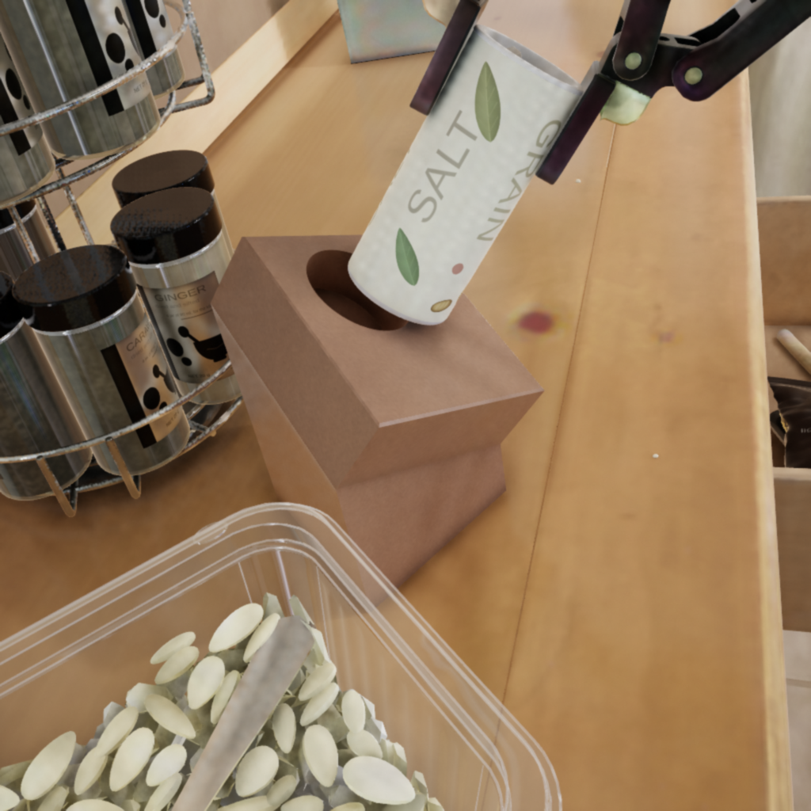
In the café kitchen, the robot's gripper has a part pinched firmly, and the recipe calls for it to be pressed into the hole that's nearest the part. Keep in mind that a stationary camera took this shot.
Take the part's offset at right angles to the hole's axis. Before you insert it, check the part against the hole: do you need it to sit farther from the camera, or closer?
Closer
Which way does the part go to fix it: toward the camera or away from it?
Toward the camera, 5.3 mm.
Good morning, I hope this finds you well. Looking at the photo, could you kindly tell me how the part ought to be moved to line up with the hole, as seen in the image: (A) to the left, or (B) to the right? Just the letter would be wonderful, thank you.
A
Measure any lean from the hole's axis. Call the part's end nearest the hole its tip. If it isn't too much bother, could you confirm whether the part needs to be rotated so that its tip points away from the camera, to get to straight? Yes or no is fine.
Yes
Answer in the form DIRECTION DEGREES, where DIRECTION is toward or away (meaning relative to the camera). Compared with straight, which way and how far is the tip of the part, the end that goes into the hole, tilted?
toward 9
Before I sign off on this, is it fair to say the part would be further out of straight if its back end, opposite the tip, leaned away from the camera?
Yes
